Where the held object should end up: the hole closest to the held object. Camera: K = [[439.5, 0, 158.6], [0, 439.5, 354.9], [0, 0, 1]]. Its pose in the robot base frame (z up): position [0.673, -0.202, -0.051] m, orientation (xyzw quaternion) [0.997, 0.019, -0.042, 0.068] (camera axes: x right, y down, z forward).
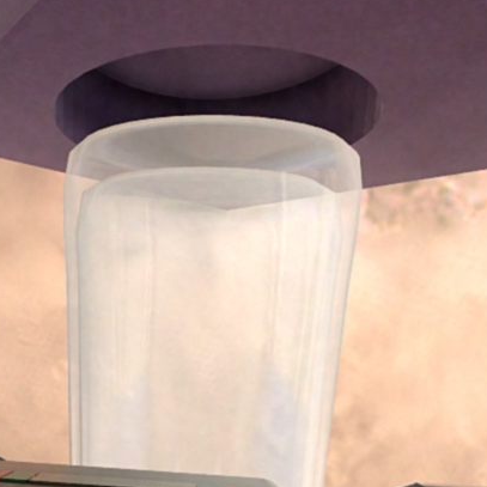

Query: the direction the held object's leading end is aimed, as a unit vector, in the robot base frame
[0.01, 1.00, 0.08]
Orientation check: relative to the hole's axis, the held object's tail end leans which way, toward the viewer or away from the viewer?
away
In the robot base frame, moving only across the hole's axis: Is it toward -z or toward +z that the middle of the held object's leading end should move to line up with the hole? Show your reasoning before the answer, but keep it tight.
Move to the right ≈ -0.1 mm, along [1.00, 0.00, 0.01]
Move away from the viewer ≈ -3.5 mm, along [0.01, 0.00, -1.00]
z: -0.1 × 0.01 + -3.5 × -1.0 = 3.5 mm
So: +z
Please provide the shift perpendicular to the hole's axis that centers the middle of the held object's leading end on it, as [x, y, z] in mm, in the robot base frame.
[-0.2, 0.0, 3.5]
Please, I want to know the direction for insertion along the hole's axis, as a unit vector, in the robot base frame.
[0.00, 1.00, 0.00]
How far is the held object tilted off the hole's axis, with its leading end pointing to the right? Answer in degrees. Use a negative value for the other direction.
1
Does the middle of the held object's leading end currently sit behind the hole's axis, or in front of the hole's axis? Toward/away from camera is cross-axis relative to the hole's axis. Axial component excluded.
behind
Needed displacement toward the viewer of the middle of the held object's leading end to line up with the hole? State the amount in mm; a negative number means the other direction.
3.5
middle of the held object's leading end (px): (210, 154)
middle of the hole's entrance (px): (210, 131)
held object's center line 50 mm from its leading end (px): (199, 351)
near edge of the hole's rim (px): (214, 44)
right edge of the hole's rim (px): (370, 130)
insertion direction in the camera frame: [0.03, -0.99, -0.14]
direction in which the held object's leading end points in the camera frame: [0.03, -0.98, -0.22]
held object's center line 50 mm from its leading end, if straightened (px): (201, 354)
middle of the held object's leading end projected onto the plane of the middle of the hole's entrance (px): (211, 136)
